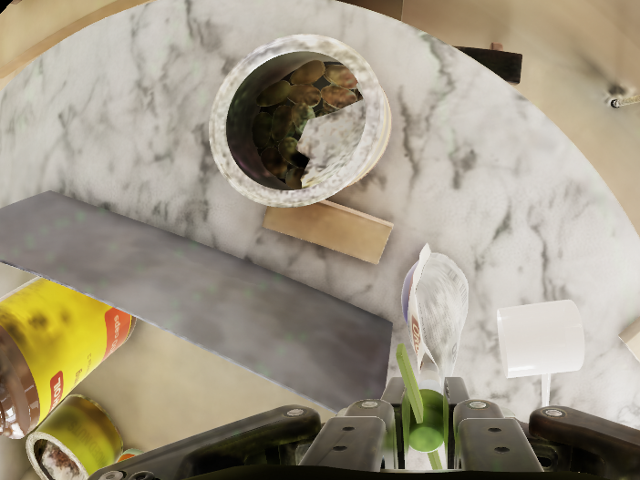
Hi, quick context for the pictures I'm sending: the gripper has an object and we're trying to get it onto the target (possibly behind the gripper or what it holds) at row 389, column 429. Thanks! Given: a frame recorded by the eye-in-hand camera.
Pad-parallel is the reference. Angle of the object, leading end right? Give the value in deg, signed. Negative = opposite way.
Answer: 0
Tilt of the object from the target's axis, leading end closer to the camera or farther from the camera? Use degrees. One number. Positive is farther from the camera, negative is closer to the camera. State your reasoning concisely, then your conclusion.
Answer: If it were straight, the object would be seen about 34° from end-on
It's seen about 34° from end-on
Its back end leans 34 - 34 = 0°
Answer: 0
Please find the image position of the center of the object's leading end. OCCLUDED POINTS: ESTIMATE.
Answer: [425, 405]
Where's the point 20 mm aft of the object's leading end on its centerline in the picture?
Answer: [424, 438]
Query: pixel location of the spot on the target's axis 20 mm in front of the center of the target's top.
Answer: [429, 419]
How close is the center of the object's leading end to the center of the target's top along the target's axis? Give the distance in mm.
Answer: 10.8 mm
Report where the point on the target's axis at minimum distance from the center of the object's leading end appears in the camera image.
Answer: [429, 405]
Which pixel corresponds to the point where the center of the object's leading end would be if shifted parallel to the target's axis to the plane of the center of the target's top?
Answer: [425, 390]
